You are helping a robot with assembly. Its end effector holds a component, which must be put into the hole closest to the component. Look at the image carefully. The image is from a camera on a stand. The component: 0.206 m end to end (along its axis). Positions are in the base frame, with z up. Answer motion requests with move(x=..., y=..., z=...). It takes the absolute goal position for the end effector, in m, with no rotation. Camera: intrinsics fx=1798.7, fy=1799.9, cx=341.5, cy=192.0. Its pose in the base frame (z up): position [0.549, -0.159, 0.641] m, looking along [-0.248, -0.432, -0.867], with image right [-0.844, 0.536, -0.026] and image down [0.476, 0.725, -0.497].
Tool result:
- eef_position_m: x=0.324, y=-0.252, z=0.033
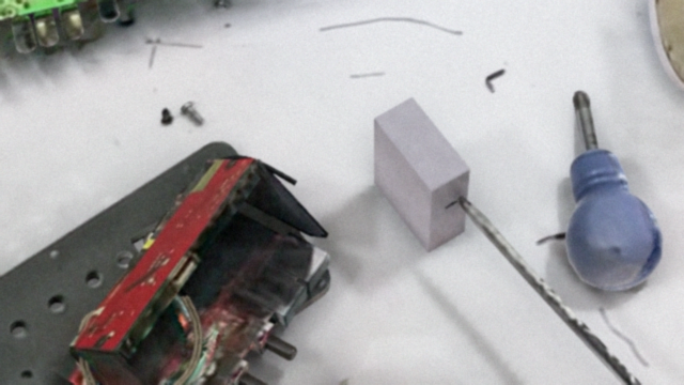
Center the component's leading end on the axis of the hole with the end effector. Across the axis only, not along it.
move(x=0.327, y=-0.252, z=0.030)
